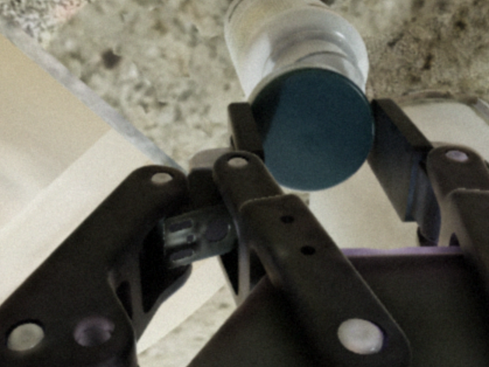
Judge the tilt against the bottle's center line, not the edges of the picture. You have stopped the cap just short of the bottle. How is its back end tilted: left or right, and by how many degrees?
Left, 5°
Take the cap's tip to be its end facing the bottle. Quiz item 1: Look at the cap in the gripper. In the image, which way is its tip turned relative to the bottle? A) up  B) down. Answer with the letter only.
B
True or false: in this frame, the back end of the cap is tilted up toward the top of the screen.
True
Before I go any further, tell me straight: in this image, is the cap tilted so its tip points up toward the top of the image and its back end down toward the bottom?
No
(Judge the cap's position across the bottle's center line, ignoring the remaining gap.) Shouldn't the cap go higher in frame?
Yes
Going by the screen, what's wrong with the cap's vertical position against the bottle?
It's low
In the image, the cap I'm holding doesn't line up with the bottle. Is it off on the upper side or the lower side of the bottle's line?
lower
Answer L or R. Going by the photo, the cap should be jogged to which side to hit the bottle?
R
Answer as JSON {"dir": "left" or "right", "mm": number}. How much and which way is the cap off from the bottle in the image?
{"dir": "left", "mm": 9}
